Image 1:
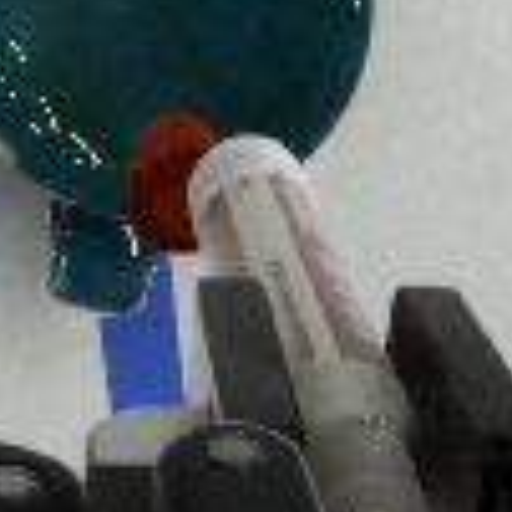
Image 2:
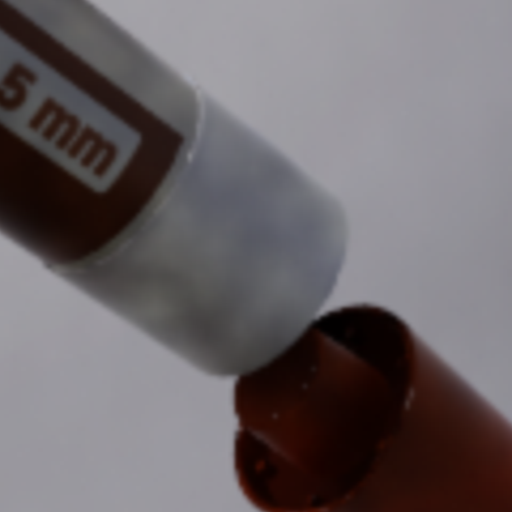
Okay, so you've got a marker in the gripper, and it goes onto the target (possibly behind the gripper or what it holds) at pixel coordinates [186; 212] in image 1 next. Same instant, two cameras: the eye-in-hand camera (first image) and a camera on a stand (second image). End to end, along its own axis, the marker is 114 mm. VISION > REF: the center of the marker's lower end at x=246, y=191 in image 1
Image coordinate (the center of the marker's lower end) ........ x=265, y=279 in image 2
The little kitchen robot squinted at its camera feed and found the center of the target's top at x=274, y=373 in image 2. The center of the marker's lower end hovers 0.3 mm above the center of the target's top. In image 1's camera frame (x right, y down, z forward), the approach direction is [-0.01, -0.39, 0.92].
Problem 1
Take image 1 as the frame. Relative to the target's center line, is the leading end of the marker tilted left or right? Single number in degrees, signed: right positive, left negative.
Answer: -1

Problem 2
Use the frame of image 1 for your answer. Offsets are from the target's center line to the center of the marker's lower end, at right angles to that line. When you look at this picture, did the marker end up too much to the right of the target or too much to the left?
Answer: right

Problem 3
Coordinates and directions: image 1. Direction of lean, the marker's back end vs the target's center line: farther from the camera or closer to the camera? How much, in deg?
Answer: Closer, 1 degree

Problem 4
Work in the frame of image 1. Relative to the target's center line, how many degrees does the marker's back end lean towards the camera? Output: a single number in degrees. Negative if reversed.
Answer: 1
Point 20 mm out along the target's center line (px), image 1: x=197, y=262
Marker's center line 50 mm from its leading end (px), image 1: x=292, y=319
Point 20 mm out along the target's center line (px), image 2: x=86, y=240
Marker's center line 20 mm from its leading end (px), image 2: x=81, y=145
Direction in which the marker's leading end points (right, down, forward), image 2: [0.66, 0.53, 0.54]
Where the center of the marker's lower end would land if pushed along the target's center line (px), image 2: x=268, y=281
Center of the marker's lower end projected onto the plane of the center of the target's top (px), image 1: x=246, y=191
